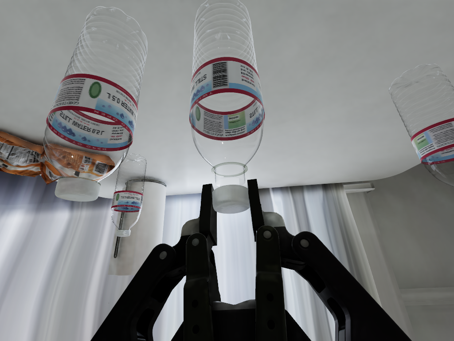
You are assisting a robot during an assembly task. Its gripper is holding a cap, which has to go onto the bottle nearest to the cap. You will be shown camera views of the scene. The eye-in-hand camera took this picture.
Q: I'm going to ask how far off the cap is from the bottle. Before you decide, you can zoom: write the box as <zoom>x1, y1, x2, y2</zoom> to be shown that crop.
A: <zoom>190, 140, 290, 240</zoom>
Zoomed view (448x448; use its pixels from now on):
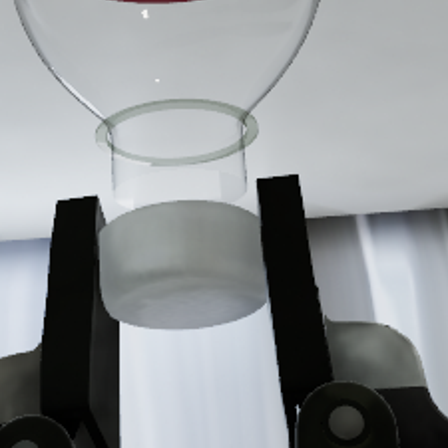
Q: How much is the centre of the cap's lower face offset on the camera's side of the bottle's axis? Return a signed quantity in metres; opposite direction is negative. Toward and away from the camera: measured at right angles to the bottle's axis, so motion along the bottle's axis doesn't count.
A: -0.0022
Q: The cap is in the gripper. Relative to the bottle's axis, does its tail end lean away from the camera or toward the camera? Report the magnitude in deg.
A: 8 deg toward
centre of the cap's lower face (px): [181, 237]
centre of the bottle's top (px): [180, 193]
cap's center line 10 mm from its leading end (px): [186, 294]
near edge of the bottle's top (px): [178, 168]
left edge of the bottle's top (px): [112, 196]
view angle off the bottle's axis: 71 deg
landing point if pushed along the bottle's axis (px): [179, 197]
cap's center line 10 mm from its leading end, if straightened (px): [185, 297]
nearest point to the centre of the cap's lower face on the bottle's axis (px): [182, 234]
